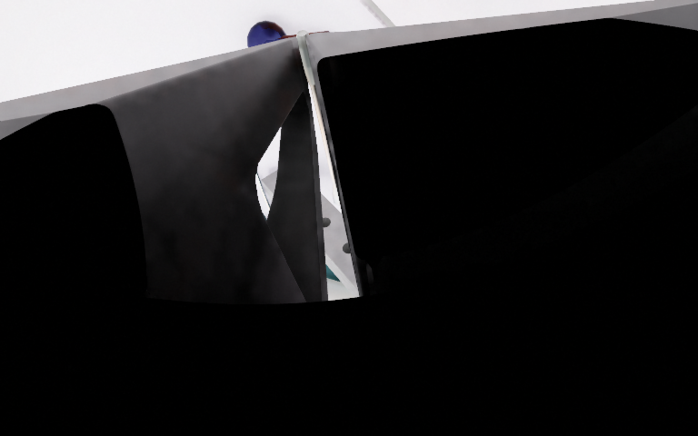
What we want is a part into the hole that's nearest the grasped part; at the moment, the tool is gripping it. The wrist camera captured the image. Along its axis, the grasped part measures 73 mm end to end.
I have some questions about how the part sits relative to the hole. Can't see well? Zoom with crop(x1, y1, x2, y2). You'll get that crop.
crop(270, 120, 440, 290)
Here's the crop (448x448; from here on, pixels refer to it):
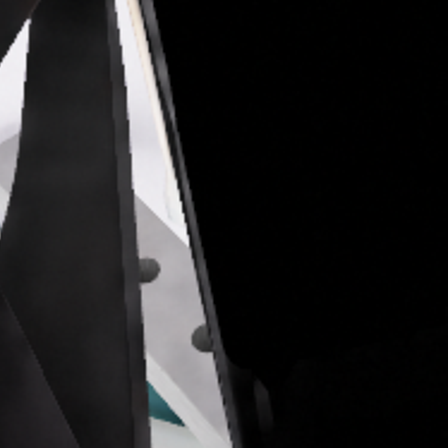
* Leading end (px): (183, 220)
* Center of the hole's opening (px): (208, 338)
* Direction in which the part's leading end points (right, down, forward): [0.09, 0.48, 0.87]
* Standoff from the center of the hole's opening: 31 mm
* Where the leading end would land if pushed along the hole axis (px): (205, 325)
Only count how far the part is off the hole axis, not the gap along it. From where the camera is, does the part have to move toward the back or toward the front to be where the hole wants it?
front
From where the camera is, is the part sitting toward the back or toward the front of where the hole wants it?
back
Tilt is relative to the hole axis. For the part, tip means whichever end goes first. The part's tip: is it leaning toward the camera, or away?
away
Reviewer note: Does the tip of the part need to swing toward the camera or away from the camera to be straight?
The tip needs to swing 7.0° toward the camera.
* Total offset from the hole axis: 3 mm
